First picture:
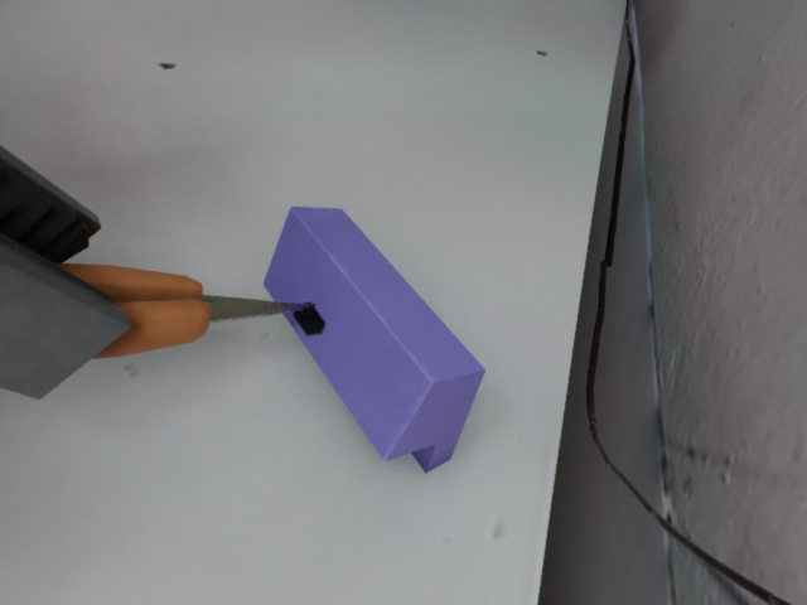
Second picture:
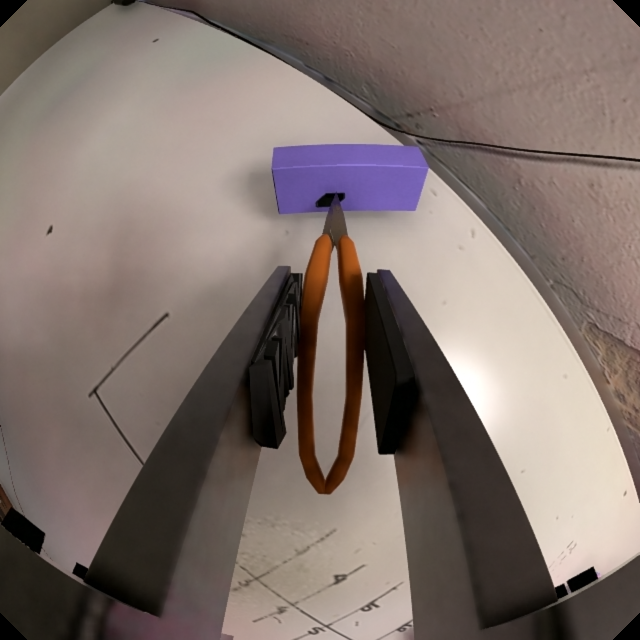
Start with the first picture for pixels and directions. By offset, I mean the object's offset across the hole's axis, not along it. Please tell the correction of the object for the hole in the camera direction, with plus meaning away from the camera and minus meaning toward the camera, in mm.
+5.6 mm

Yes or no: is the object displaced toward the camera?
Yes

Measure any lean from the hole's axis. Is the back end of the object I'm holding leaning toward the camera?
No.

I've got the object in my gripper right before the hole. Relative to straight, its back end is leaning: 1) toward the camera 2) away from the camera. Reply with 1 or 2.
2

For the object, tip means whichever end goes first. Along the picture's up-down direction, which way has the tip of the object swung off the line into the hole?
Downward

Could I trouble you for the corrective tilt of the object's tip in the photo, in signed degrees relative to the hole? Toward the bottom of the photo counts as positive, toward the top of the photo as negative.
-3.8°

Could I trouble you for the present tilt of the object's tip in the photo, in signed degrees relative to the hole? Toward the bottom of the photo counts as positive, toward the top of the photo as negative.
+3.8°

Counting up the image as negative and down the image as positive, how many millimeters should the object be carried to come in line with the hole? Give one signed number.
+2.8 mm

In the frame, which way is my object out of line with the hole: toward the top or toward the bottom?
top

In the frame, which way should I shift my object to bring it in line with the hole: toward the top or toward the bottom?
bottom
